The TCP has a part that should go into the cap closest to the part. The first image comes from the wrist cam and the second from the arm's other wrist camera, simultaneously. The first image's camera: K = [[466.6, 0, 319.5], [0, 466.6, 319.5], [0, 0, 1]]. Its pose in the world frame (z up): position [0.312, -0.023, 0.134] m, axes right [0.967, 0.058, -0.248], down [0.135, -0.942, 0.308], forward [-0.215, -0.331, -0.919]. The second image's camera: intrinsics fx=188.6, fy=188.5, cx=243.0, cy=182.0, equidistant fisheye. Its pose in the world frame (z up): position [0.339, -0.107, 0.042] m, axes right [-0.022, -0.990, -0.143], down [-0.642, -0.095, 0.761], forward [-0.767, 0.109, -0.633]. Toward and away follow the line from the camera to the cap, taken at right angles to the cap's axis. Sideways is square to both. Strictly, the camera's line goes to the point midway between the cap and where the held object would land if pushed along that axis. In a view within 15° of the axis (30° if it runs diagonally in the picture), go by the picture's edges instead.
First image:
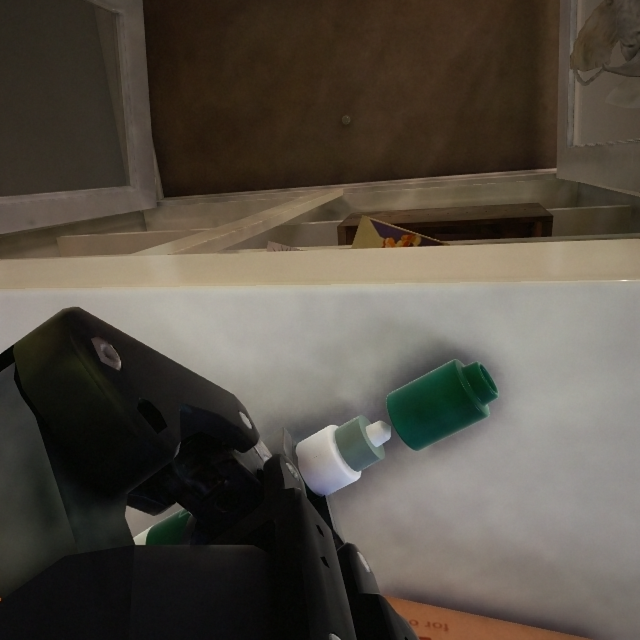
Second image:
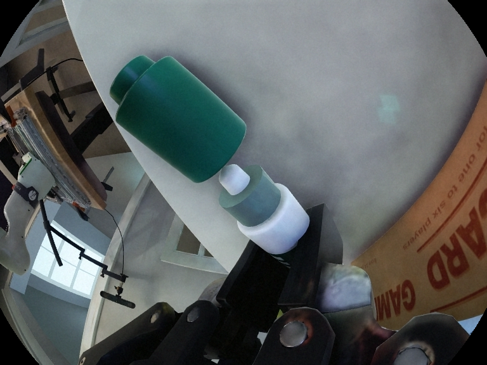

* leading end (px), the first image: [390, 426]
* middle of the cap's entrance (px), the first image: [403, 422]
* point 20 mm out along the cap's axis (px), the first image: [350, 449]
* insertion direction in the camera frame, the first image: [0.77, -0.51, -0.38]
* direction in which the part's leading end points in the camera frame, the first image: [0.81, -0.52, -0.26]
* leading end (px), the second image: [222, 167]
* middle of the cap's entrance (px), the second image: [217, 151]
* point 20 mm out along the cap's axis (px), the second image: [268, 194]
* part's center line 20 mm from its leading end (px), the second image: [268, 213]
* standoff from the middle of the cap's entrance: 3.3 mm
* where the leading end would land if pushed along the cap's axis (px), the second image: [212, 159]
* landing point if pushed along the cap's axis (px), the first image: [400, 421]
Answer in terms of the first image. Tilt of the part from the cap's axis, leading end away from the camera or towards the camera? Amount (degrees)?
7° away
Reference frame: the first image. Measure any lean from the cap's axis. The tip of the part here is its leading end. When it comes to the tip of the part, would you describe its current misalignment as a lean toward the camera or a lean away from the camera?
Away
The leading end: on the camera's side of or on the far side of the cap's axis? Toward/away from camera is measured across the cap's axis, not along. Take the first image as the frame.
camera's side
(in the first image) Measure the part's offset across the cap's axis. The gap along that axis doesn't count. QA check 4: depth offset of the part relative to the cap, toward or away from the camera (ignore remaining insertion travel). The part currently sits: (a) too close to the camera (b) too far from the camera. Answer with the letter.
a
